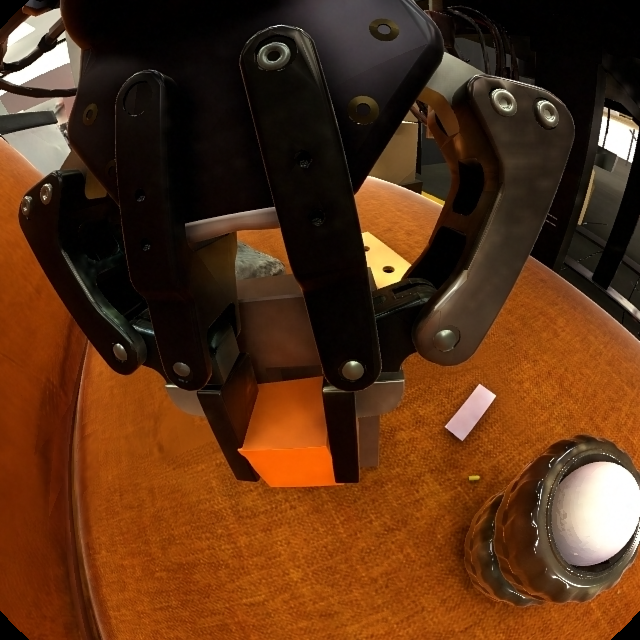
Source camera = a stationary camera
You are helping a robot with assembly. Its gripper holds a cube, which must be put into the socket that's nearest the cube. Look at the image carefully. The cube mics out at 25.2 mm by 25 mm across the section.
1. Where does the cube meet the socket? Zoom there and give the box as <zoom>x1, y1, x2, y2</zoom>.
<zoom>220, 340, 410, 530</zoom>
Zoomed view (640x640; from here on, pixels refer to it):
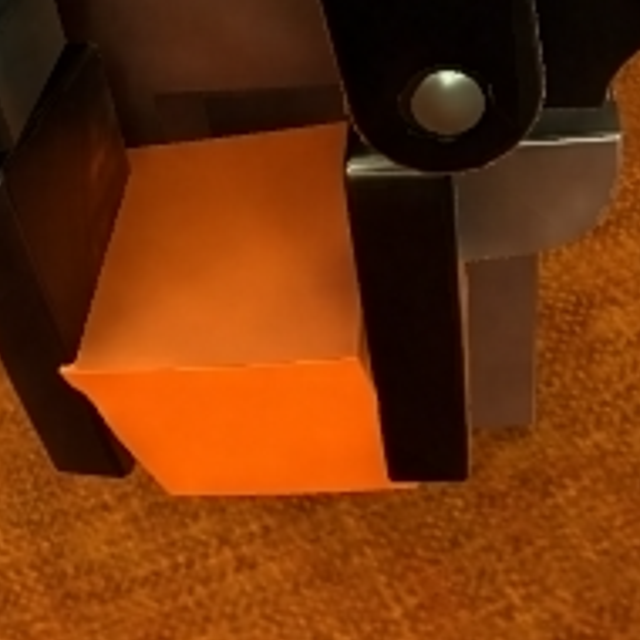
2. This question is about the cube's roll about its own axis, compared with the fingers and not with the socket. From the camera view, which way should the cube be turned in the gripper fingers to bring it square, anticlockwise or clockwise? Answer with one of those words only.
clockwise
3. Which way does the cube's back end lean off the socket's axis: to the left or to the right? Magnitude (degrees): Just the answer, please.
2.0 degrees right
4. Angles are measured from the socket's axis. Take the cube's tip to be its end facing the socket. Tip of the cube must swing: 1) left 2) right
2
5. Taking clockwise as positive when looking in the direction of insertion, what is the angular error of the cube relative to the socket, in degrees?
-6.8°
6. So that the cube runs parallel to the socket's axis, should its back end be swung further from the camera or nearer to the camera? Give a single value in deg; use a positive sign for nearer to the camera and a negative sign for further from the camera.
8.5
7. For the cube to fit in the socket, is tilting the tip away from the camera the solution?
Yes
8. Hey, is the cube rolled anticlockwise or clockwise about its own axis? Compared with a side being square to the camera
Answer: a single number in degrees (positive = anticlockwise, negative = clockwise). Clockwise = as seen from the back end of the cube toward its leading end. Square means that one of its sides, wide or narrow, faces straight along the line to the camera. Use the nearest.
20.9
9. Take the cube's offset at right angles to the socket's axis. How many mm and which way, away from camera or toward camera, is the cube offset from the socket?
1.0 mm away from the camera.
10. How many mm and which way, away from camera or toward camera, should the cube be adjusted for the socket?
1.0 mm toward the camera.
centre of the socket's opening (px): (320, 202)
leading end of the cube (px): (276, 217)
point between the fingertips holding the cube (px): (261, 400)
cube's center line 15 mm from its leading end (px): (261, 341)
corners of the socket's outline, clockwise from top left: (152, 93), (455, 76), (469, 293), (209, 300)
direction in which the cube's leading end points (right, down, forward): [0.05, -0.57, 0.82]
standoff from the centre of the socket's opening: 2.1 mm
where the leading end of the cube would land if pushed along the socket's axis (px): (279, 203)
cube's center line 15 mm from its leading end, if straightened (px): (257, 327)
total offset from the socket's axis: 4.3 mm
